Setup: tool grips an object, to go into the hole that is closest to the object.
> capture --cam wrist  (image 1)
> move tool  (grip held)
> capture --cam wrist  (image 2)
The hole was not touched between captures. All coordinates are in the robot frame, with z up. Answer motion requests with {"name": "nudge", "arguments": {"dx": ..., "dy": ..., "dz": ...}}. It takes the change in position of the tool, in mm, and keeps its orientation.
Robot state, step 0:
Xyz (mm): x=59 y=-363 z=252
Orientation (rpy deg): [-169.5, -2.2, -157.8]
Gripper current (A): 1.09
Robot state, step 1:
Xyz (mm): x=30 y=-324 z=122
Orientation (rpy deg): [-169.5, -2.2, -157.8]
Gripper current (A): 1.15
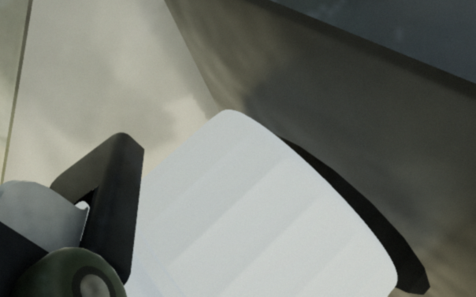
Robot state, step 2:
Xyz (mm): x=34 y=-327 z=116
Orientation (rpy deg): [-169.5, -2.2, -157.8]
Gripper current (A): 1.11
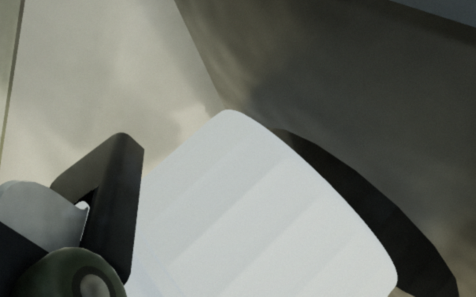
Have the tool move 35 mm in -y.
{"name": "nudge", "arguments": {"dx": 0, "dy": -35, "dz": 0}}
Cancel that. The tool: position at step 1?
x=30 y=-324 z=122
